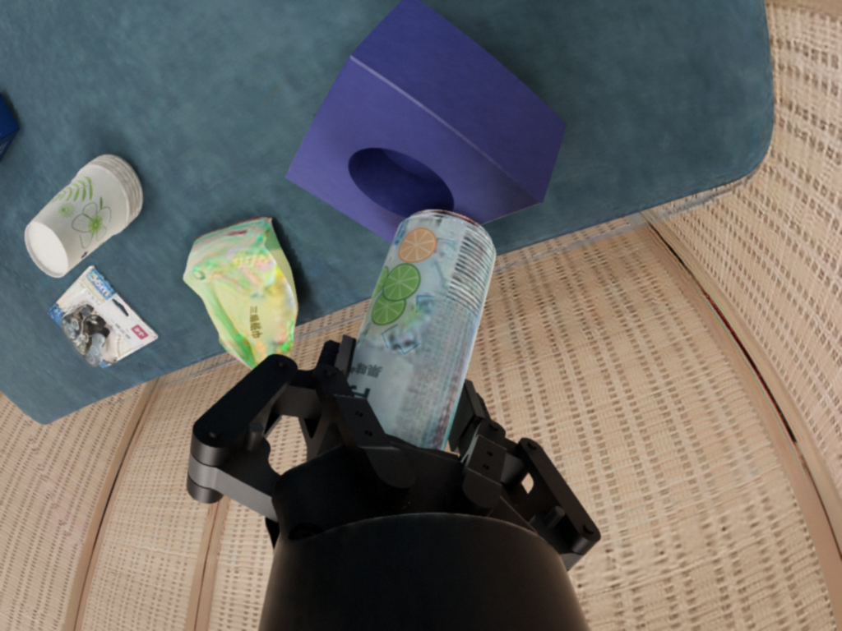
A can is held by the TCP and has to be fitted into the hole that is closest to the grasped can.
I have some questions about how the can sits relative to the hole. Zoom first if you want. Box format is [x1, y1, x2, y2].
[290, 60, 690, 460]
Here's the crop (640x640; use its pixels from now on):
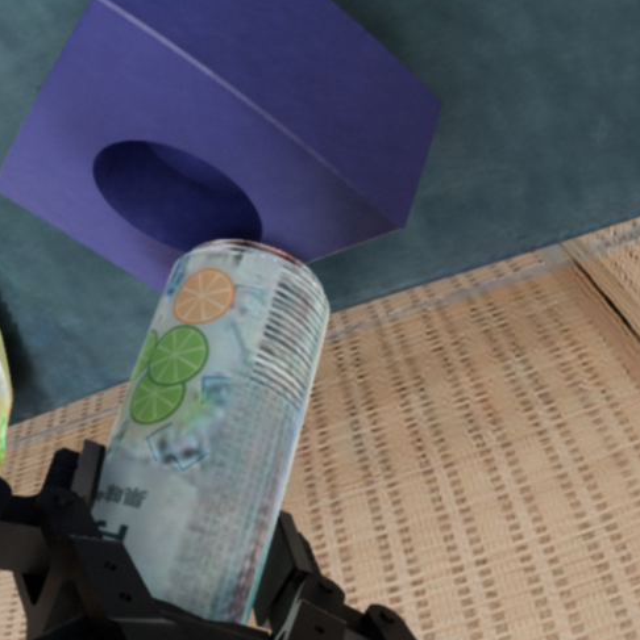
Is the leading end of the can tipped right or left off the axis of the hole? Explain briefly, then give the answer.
Leading end at [253, 283]
50 mm back along its center line: [212, 414]
If it were straight, that would be at [195, 412]
The difference has a component of 14.8 px right
At about 3.17 px/mm, that's 14.8 / 3.17 = 4.7 mm
Its rear end leans asin(4.7 / 50) = 5° that way, so its leading end points left
=> left
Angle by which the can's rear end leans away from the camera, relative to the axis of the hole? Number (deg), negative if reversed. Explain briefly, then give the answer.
Leading end at [253, 283]
50 mm back along its center line: [212, 414]
If it were straight, that would be at [195, 412]
The difference has a component of 4.0 px towards the camera
At about 0.83 px/mm, that's 4.0 / 0.83 = 4.8 mm
Its rear end leans asin(4.8 / 50) = 6° that way, so its leading end points away from the camera
=> -6
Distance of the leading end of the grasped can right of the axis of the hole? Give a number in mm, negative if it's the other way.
34.6
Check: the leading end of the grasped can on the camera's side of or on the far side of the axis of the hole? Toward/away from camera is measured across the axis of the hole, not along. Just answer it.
far side
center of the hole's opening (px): [175, 204]
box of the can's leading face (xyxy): [184, 237, 325, 321]
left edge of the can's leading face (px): [185, 256]
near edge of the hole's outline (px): [191, 154]
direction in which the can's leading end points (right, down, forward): [0.28, -0.90, 0.33]
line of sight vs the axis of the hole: 60 deg
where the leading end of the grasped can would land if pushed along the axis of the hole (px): [257, 274]
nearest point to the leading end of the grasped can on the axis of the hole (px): [170, 213]
